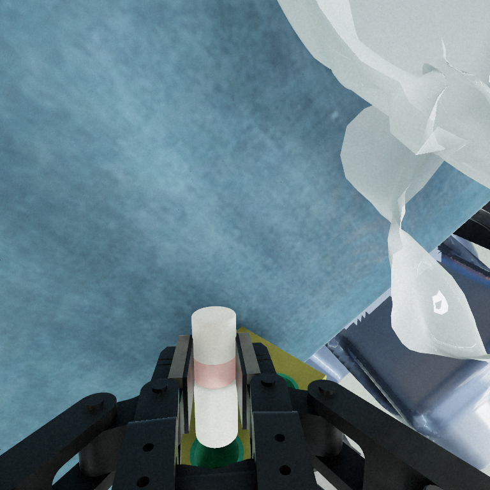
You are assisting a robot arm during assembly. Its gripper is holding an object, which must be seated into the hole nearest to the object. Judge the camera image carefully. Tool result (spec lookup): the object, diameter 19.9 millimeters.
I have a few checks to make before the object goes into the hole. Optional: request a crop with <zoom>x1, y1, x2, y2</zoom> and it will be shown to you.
<zoom>50, 210, 330, 490</zoom>
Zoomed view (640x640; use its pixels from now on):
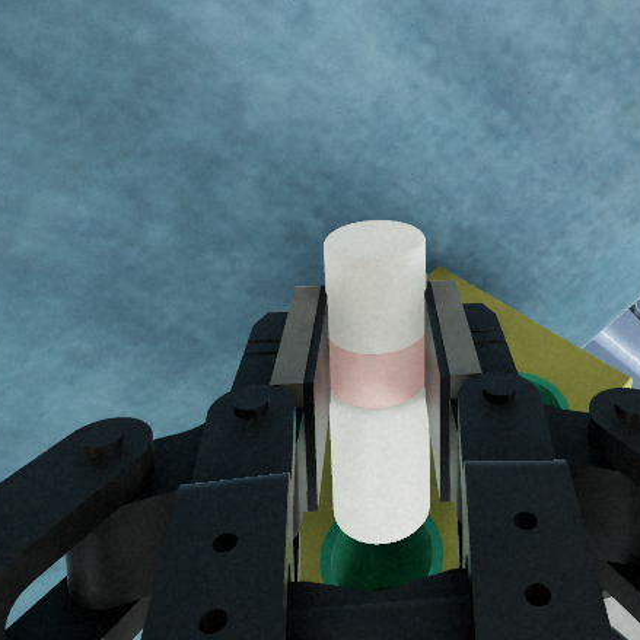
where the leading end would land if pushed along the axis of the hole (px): (384, 552)
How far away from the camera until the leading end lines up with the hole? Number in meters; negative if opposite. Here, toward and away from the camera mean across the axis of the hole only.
-0.0002
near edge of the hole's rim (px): (384, 607)
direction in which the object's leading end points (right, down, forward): [0.01, 0.98, 0.19]
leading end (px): (382, 508)
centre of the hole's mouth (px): (382, 553)
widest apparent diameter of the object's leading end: 96 px
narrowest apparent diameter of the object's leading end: 71 px
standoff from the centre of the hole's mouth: 0.0142 m
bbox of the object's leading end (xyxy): [334, 474, 429, 546]
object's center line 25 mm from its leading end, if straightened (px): (378, 423)
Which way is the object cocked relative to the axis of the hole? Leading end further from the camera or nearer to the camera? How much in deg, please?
14 degrees nearer
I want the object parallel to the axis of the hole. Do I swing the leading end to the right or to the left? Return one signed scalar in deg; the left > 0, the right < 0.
-1
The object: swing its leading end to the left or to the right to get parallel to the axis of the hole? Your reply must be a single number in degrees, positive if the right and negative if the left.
1
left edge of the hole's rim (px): (330, 559)
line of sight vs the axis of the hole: 33 degrees
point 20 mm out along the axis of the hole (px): (379, 490)
